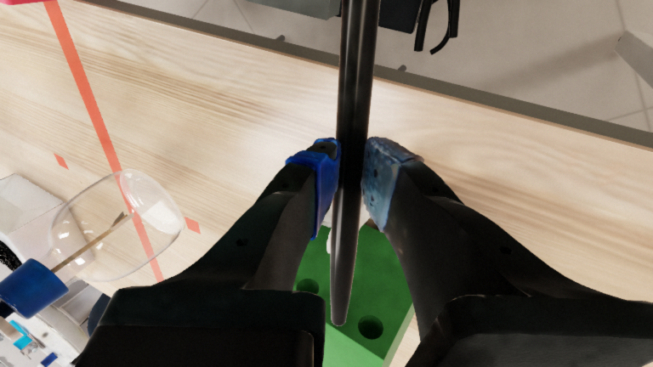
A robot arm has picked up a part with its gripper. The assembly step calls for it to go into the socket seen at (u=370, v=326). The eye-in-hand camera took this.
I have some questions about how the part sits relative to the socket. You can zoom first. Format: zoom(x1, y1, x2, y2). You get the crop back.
zoom(270, 207, 430, 367)
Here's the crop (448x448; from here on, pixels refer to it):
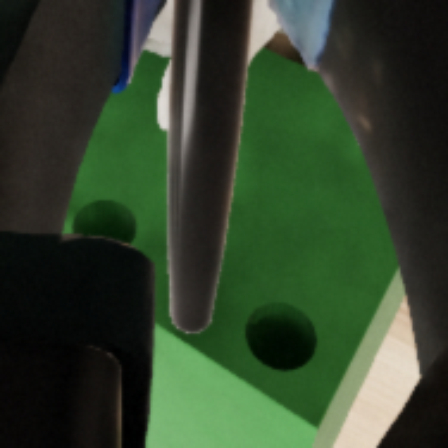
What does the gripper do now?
Swing the part's tail end 2 deg right and 11 deg toward the camera, pivoting on its leading end. Move the part 16.2 mm right and 9.5 mm away from the camera. Then slide it straight in.
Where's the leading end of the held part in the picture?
(190, 322)
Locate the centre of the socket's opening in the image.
(280, 335)
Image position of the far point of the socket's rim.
(284, 303)
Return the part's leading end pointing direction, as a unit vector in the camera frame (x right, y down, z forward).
[-0.03, 0.90, 0.43]
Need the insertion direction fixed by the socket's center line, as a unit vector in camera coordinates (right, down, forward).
[-0.03, 0.80, 0.60]
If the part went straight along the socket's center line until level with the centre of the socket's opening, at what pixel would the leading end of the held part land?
(186, 363)
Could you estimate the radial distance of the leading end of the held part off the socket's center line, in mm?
18.8 mm
